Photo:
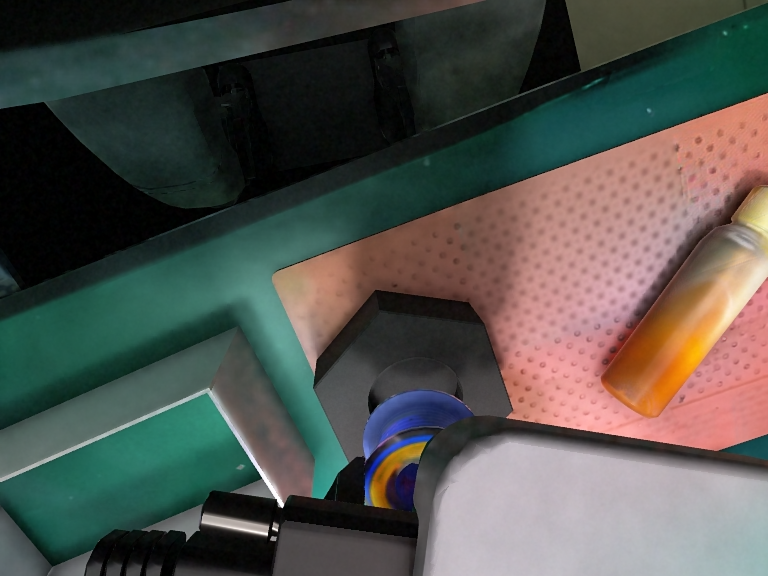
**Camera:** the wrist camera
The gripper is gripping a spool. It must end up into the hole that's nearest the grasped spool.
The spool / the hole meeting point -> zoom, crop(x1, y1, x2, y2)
crop(290, 286, 580, 576)
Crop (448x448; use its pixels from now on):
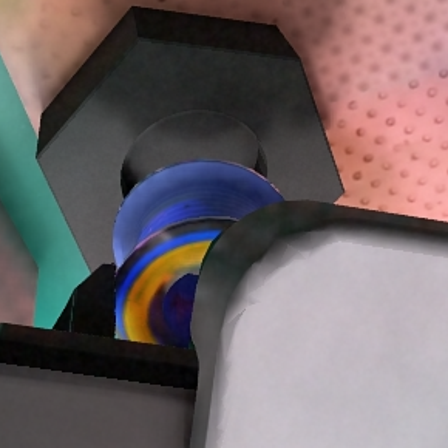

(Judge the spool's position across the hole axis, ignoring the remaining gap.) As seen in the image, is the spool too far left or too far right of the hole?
Too far left

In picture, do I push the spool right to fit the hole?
Yes

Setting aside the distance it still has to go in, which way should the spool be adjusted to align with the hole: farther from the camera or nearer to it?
Farther

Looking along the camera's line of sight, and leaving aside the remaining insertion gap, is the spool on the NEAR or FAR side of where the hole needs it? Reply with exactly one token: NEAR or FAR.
NEAR

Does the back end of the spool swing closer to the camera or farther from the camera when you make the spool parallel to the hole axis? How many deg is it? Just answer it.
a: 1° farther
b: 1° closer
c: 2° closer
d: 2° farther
d

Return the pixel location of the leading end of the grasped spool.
(203, 238)

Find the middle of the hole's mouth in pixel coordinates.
(194, 176)

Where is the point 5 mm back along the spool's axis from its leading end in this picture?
(204, 250)

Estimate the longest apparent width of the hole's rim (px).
148

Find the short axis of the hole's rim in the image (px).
127

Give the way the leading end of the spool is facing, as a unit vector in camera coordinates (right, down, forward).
[0.04, -0.29, 0.96]

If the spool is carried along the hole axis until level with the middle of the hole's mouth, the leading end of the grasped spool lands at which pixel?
(181, 150)

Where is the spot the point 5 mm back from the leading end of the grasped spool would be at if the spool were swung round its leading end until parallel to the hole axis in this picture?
(206, 251)

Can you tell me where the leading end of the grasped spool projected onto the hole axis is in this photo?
(219, 268)
